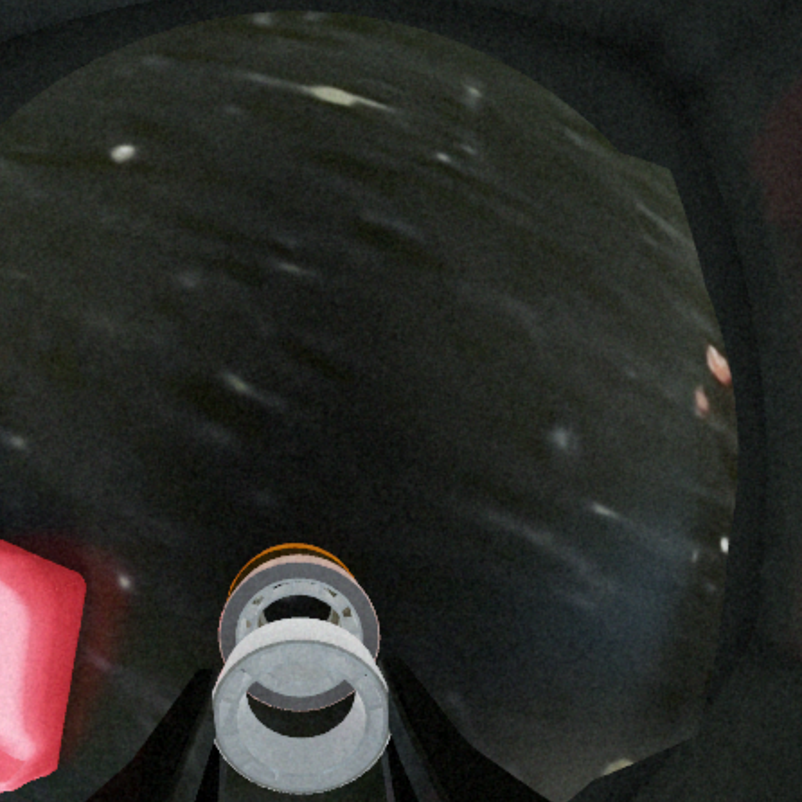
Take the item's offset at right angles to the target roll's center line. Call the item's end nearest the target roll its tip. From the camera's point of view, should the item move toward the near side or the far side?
Toward the near side.
